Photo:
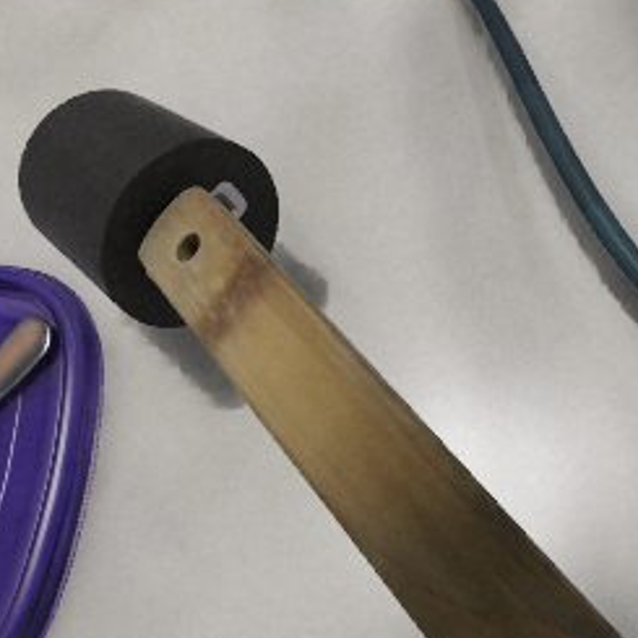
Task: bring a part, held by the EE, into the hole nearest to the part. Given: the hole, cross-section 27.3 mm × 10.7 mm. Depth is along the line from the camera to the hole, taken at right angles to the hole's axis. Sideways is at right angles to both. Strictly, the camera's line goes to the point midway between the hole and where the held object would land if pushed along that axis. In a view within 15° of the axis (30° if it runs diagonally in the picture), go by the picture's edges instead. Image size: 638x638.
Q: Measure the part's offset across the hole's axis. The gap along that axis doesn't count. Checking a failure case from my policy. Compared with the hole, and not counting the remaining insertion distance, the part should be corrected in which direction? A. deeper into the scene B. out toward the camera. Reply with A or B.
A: A
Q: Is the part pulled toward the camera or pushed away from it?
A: pulled
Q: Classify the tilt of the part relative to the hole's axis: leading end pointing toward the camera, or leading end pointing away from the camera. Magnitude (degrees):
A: away, 1°
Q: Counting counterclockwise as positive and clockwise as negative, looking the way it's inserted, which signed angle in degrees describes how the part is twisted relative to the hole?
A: 10°
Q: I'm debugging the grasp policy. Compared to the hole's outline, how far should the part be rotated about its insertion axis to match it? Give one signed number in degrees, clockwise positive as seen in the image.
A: 10°
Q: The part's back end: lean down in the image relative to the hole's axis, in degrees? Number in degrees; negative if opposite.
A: 9
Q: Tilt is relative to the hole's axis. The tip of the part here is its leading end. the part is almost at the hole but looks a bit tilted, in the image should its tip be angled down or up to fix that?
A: its tip should be angled down.
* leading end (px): [169, 219]
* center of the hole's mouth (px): [197, 236]
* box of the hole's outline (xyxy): [152, 189, 240, 283]
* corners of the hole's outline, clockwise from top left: [219, 189], [240, 211], [175, 283], [152, 263]
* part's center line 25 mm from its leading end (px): [209, 266]
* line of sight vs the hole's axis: 38°
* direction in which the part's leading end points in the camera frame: [-0.55, -0.45, 0.71]
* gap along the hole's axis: 3.3 mm
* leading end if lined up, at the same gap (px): [204, 240]
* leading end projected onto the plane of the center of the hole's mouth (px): [163, 215]
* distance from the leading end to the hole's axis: 13.5 mm
